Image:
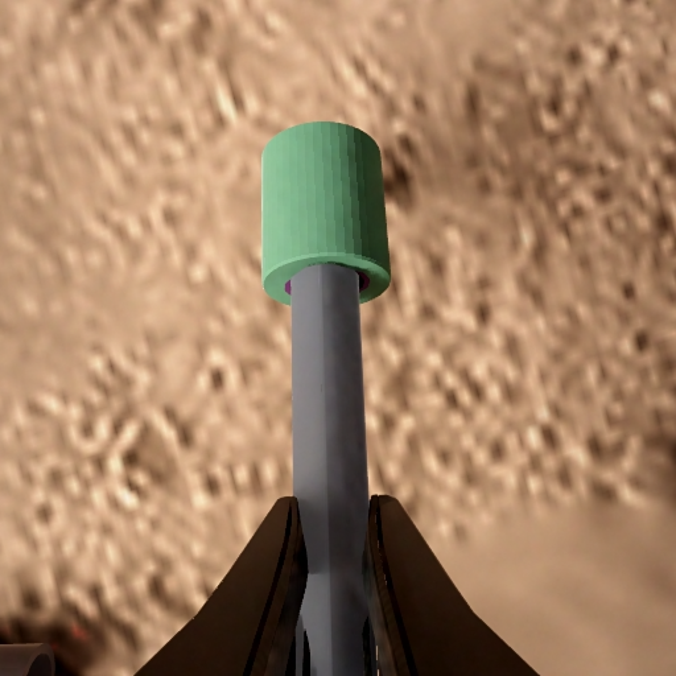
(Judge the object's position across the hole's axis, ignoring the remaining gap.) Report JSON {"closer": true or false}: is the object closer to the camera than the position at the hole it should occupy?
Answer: {"closer": true}

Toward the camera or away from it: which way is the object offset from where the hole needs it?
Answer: Toward

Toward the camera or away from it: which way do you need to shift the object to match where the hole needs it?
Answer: Away
